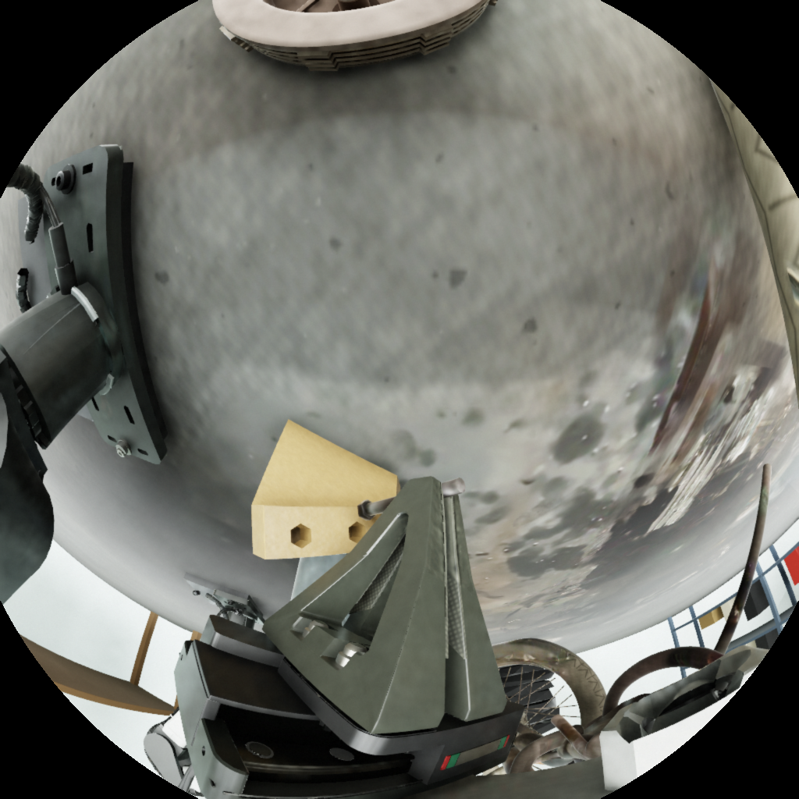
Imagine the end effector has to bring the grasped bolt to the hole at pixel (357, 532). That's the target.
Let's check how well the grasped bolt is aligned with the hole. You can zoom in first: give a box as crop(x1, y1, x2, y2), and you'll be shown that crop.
crop(300, 460, 420, 580)
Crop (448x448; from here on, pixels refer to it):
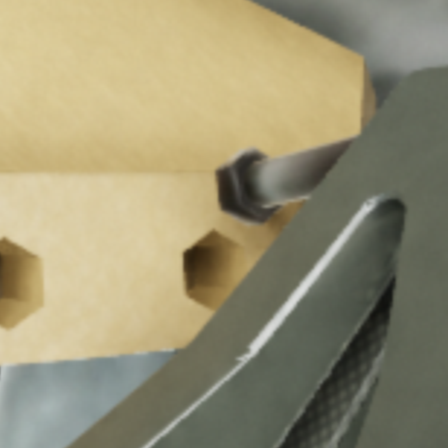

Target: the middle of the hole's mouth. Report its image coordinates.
(215, 271)

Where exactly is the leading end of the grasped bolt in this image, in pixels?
(240, 189)

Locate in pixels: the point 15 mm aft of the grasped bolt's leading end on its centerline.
(322, 169)

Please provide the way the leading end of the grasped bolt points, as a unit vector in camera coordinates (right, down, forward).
[-0.69, 0.40, 0.61]

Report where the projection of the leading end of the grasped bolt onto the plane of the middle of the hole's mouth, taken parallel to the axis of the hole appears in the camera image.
(219, 190)

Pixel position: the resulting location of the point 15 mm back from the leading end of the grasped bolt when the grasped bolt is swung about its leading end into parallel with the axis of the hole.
(319, 185)

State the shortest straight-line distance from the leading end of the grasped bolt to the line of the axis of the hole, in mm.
10.1 mm
